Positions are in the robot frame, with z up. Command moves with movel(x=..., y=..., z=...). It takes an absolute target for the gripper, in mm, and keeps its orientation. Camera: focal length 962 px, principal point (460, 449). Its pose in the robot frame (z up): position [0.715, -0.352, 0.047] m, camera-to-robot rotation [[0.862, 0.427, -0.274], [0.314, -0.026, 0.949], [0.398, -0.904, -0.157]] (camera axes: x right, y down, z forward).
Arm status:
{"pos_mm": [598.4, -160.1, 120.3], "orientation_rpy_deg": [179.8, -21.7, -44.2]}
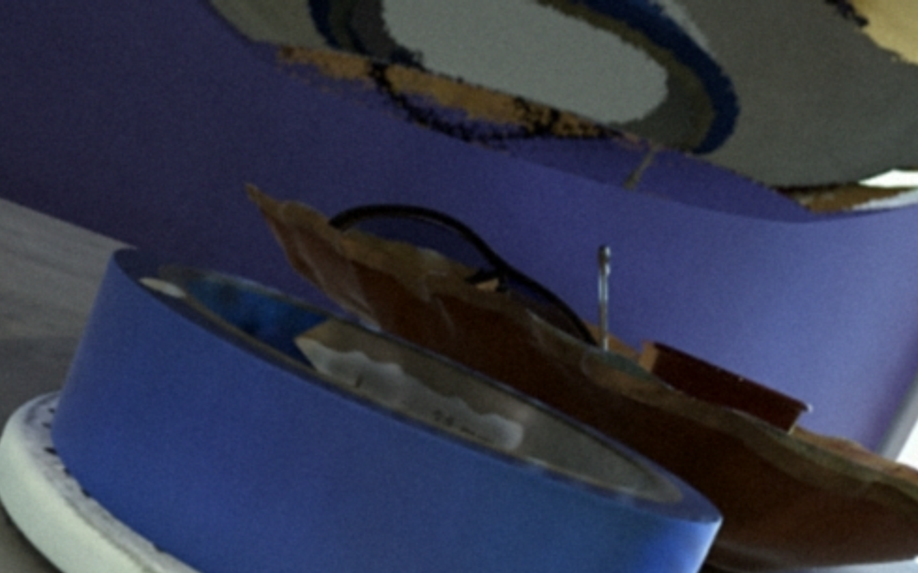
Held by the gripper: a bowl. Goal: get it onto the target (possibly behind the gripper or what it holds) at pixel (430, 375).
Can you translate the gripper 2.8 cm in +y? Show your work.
Now at [598.4, -160.1, 120.3]
Move by [0.0, 28.0, 0.0]
x: 598.4 + 0.0 = 598.4
y: -160.1 + 28.0 = -132.1
z: 120.3 + 0.0 = 120.3
Answer: movel(x=598.4, y=-132.1, z=120.3)
